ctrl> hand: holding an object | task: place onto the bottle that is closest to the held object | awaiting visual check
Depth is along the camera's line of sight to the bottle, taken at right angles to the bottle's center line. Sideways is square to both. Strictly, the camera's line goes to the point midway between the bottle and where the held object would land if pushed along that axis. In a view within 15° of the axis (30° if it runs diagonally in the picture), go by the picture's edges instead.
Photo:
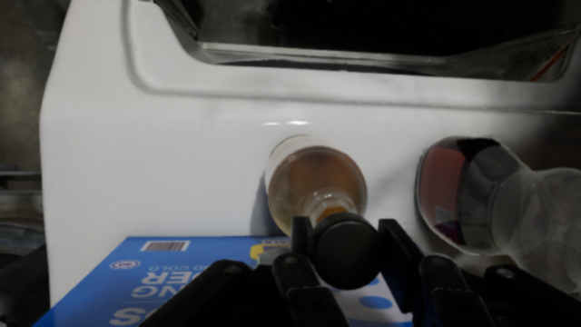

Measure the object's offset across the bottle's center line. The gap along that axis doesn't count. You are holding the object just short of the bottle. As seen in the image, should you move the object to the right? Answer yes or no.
Yes

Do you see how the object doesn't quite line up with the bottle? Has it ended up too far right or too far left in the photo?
It's ended up too far left.

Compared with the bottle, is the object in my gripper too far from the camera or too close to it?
It's too close to the camera.

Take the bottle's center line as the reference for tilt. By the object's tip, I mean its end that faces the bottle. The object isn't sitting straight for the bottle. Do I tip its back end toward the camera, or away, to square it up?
Away

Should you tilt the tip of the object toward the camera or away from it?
toward

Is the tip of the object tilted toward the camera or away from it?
away
